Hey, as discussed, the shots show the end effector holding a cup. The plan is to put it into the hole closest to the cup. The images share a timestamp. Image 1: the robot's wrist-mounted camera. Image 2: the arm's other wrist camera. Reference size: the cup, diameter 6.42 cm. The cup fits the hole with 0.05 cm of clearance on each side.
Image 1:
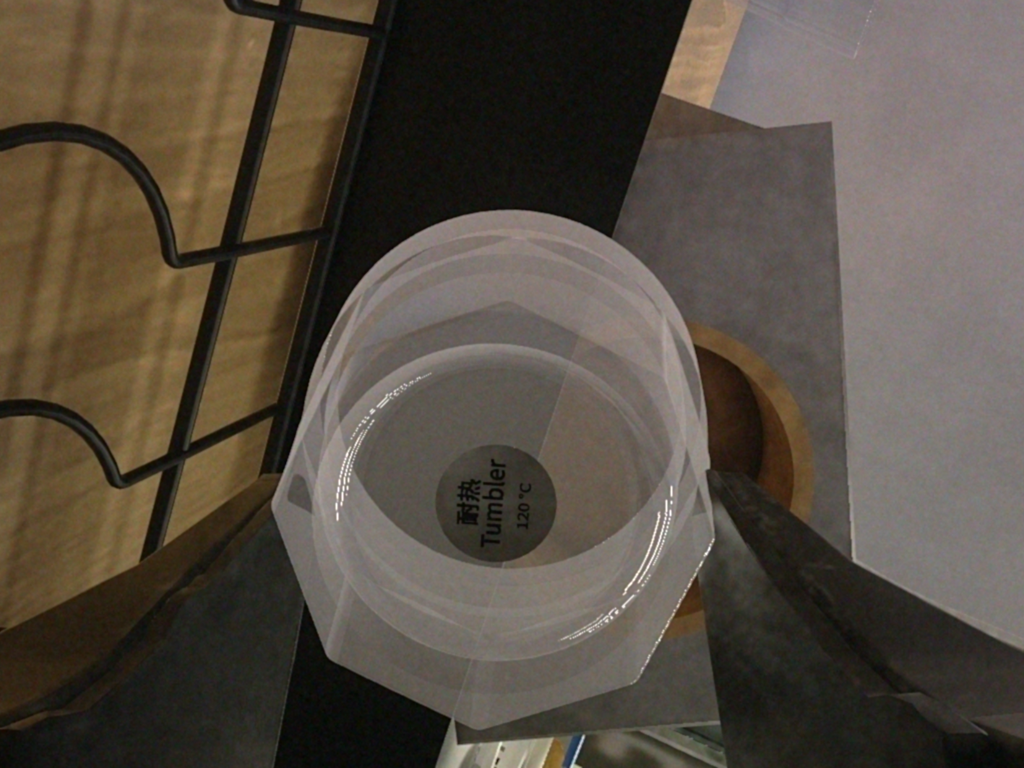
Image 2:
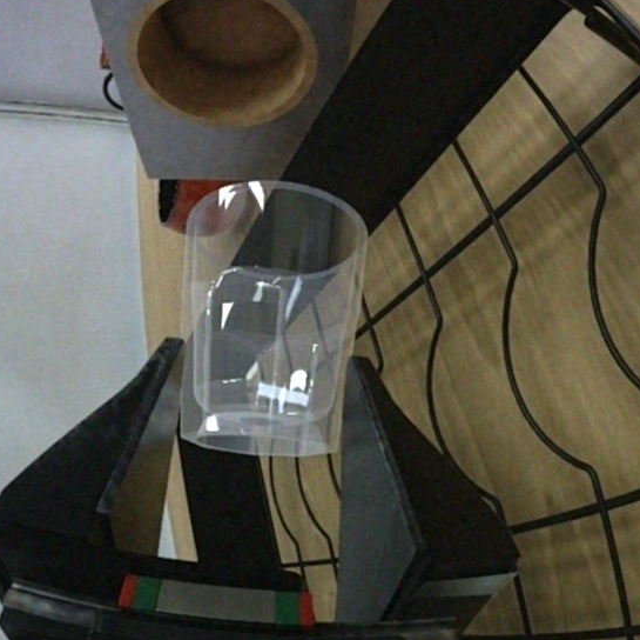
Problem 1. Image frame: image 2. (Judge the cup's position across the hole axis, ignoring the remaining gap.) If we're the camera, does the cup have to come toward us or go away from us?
toward us
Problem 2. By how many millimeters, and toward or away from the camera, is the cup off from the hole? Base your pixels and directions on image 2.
27.6 mm away from the camera.
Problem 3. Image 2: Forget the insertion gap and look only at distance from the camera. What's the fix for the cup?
Move it toward the camera.
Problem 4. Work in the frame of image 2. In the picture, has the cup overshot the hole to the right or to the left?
It has overshot to the right.
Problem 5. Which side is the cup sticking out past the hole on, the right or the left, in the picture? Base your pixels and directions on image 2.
right
